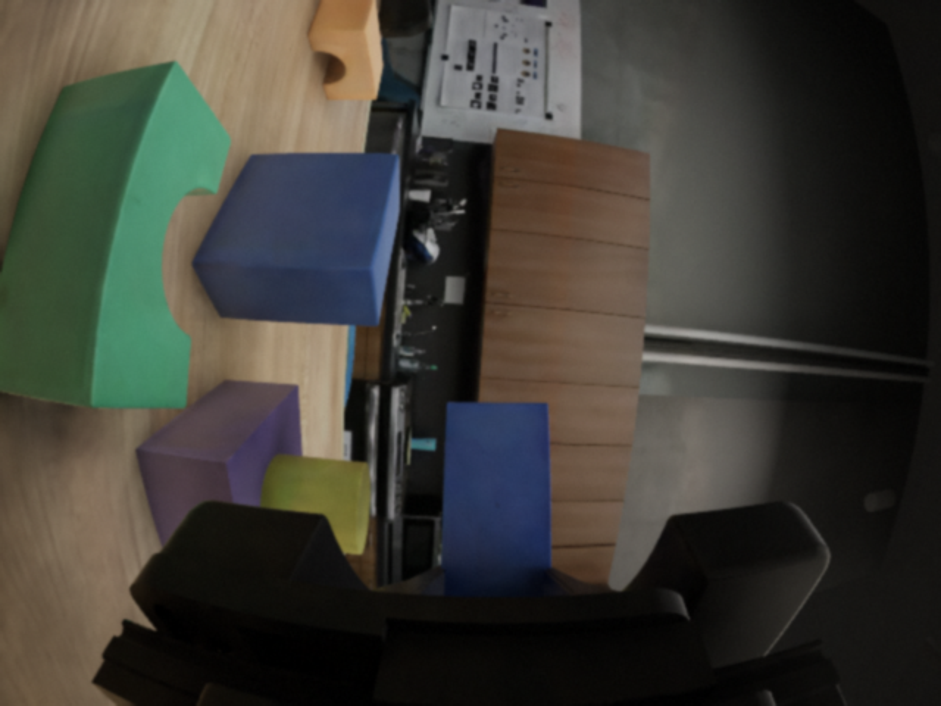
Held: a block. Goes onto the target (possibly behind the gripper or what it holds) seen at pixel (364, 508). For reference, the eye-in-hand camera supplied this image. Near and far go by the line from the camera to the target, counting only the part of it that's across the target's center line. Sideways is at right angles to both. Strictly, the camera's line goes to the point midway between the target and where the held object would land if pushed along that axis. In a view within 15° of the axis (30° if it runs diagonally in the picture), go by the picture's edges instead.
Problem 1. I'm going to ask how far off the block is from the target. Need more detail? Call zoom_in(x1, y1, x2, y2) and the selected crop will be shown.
zoom_in(260, 310, 580, 630)
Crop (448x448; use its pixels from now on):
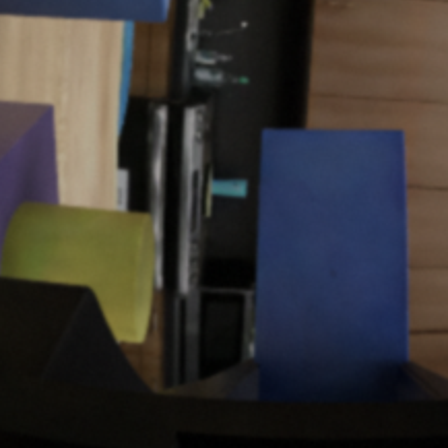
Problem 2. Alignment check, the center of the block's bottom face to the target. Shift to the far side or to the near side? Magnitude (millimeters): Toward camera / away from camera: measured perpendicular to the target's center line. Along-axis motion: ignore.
Hard to tell from this view: probably between 15 mm to the near side and 3 mm to the far side. I'd look again from closer, or from another side.
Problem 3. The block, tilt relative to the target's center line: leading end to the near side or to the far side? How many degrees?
7.9° to the far side
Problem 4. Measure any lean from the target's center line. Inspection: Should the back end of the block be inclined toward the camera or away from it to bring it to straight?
The back end should be inclined 7.9° away from the camera.
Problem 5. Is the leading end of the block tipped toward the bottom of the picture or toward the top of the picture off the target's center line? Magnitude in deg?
0.9° down
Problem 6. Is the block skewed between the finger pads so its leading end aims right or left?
Left
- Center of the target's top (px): [146, 278]
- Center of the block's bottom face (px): [269, 285]
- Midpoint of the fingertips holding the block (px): [325, 371]
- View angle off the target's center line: 82.0°
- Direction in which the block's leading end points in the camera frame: [-1.00, 0.00, 0.05]
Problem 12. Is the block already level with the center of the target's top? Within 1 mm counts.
No
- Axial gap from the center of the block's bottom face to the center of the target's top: 36 mm
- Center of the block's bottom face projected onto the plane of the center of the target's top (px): [148, 277]
